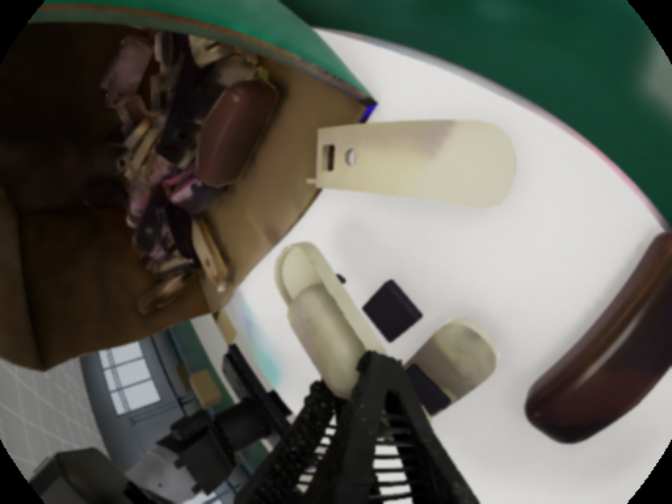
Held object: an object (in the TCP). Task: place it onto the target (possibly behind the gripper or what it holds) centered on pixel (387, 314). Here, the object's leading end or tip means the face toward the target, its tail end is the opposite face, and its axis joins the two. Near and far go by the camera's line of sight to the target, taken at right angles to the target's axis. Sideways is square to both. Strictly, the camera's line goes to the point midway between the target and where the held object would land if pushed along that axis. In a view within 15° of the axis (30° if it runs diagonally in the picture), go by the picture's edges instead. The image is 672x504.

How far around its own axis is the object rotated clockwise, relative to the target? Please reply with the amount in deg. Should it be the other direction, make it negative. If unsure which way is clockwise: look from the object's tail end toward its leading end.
7
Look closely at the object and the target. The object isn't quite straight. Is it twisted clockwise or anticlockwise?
clockwise
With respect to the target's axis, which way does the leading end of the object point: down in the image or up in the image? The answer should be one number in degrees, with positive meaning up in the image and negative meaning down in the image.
0
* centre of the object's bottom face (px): [352, 348]
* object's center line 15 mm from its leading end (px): [328, 363]
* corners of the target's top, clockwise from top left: [384, 281], [418, 321], [389, 344], [360, 307]
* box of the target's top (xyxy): [360, 281, 418, 344]
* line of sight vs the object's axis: 50 deg
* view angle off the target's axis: 40 deg
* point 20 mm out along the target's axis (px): [364, 329]
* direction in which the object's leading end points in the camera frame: [0.68, -0.19, 0.71]
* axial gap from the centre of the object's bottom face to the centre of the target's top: 33.3 mm
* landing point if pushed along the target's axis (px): [392, 320]
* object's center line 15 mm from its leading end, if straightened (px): [328, 363]
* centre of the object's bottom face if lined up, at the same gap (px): [346, 340]
